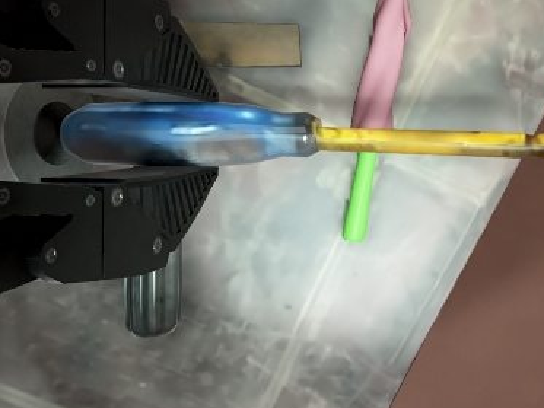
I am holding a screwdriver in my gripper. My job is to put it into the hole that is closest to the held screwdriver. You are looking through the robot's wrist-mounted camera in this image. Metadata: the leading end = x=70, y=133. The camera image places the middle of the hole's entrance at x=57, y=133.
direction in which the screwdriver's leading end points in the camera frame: [-1.00, -0.02, 0.08]
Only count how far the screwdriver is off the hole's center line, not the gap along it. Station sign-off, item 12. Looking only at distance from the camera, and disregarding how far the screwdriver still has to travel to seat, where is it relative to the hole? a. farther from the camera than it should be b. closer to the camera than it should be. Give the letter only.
b
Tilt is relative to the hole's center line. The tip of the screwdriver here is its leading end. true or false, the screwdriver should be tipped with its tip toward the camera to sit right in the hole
false
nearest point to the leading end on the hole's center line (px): x=78, y=133
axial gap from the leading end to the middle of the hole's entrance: 8.8 mm
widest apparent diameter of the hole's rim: 64 px
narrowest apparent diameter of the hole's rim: 47 px
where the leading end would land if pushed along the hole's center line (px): x=49, y=133
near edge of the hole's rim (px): x=32, y=133
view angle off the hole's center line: 51°
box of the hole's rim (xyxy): [32, 101, 80, 165]
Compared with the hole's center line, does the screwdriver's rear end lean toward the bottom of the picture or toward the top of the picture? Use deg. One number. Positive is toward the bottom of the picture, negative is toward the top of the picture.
0
